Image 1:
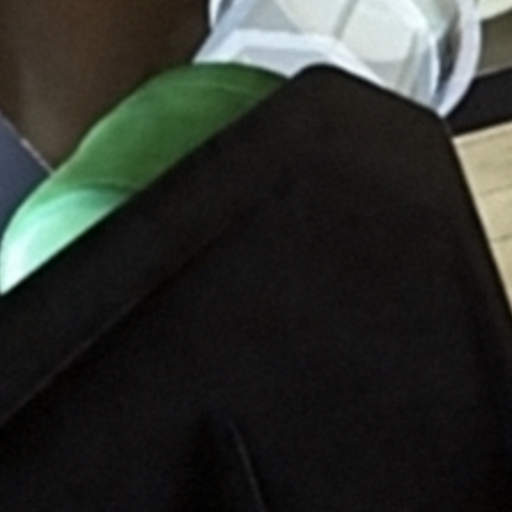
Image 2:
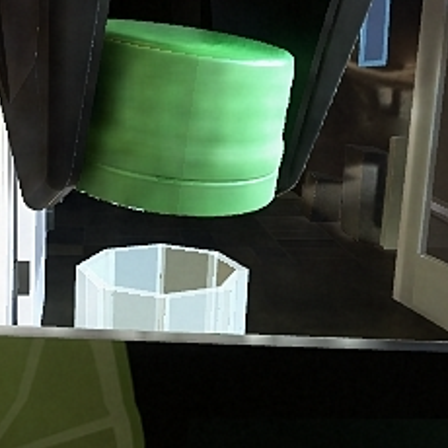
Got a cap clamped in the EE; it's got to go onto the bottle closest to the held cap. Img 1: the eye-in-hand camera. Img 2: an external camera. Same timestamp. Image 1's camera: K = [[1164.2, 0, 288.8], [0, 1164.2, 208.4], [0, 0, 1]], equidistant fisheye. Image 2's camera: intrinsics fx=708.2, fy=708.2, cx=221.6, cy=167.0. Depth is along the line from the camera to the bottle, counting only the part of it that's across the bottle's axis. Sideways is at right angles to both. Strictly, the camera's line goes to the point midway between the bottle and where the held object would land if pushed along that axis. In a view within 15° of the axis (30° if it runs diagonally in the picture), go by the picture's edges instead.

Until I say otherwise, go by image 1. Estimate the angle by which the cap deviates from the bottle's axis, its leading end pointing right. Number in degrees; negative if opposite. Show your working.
Leading end at [253, 213]
10 mm back along its center line: [194, 289]
If it were straight, that would be at [212, 300]
The difference has a component of 20.4 px left
At about 14.42 px/mm, that's 20.4 / 14.42 = 1.4 mm
Its rear end leans asin(1.4 / 10) = 8° that way, so its leading end points right
Final answer: 8
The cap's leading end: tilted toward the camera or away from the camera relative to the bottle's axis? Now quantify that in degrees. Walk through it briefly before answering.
Leading end at [253, 213]
10 mm back along its center line: [194, 289]
If it were straight, that would be at [212, 300]
The difference has a component of 1.2 px toward the camera
At about 9.9 px/mm, that's 1.2 / 9.9 = 0.1 mm
Its rear end leans asin(0.1 / 10) = 1° that way, so its leading end points away from the camera
Final answer: 1° away
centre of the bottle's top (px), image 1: [292, 134]
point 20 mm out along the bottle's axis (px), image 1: [217, 291]
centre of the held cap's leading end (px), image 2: [166, 177]
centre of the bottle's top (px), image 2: [163, 268]
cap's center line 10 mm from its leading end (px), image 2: [177, 94]
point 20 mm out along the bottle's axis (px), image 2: [170, 102]
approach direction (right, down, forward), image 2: [-0.05, 0.98, 0.17]
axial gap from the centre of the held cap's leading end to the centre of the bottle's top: 11.2 mm
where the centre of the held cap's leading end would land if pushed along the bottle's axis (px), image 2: [162, 268]
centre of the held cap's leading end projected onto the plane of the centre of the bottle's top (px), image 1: [292, 132]
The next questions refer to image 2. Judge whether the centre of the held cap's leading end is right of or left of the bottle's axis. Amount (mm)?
0.1 mm left
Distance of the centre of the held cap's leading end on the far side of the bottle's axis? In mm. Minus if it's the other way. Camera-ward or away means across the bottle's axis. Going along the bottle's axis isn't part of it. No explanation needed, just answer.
-0.2
